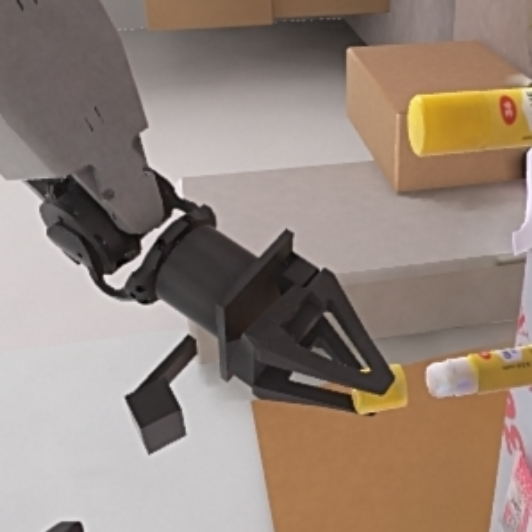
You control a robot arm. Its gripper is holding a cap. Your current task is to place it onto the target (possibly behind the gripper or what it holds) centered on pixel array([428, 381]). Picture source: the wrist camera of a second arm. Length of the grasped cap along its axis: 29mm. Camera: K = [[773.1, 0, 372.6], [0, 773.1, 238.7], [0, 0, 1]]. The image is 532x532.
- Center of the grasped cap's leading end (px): (401, 385)
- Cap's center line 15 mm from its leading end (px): (377, 389)
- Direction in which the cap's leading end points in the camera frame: [0.97, -0.12, 0.23]
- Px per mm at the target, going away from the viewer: 0.4
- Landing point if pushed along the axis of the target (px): (427, 380)
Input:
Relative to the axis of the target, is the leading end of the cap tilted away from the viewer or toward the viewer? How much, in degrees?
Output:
0°
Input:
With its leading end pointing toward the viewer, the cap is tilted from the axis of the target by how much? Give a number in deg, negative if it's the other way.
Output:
0
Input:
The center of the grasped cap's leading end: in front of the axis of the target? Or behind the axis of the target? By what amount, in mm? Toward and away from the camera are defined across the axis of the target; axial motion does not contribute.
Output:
Hard to tell from this view: somewhere between 4.0 mm in front and 13.0 mm behind. A closer look or another angle would help.
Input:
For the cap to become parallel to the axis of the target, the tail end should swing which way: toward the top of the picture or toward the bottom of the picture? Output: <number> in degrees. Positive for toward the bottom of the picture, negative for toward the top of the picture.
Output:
-1
